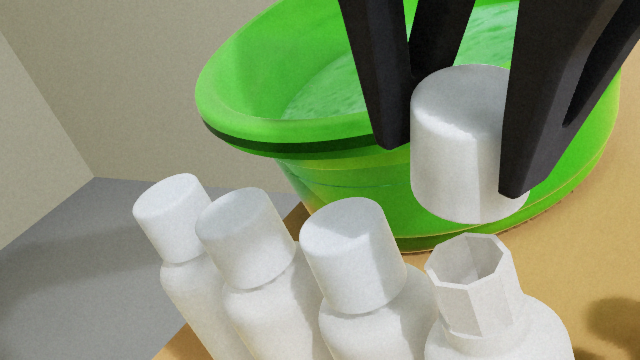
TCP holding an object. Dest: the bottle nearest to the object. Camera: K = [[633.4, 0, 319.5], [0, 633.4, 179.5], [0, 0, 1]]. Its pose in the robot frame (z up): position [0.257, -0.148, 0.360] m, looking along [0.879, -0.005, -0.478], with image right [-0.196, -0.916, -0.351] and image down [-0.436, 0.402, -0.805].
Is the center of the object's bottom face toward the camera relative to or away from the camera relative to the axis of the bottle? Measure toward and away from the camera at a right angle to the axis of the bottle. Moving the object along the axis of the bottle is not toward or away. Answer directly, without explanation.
Away

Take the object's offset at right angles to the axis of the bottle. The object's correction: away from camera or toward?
Toward the camera.

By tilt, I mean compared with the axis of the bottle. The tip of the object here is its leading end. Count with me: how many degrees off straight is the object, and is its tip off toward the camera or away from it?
11.7 degrees, away from the camera.

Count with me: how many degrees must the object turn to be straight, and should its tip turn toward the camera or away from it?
11.7 degrees, toward the camera.

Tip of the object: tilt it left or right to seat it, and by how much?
Right by 14.0°

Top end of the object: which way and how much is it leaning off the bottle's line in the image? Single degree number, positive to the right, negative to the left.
14.0°

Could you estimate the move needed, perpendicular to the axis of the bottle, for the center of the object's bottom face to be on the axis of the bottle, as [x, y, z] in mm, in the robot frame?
[0.4, 5.8, 0.0]

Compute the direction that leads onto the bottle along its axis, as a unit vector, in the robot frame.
[0.00, 0.00, -1.00]

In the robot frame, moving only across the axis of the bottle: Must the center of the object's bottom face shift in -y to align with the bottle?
No
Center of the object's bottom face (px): (469, 182)
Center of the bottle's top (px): (465, 259)
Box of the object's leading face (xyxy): [411, 145, 530, 225]
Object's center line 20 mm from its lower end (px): (474, 108)
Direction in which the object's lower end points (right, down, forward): [0.11, 0.73, 0.67]
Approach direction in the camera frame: [0.35, 0.81, 0.48]
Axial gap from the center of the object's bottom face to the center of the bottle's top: 19.4 mm
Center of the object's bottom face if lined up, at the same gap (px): (444, 192)
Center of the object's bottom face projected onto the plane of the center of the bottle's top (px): (489, 250)
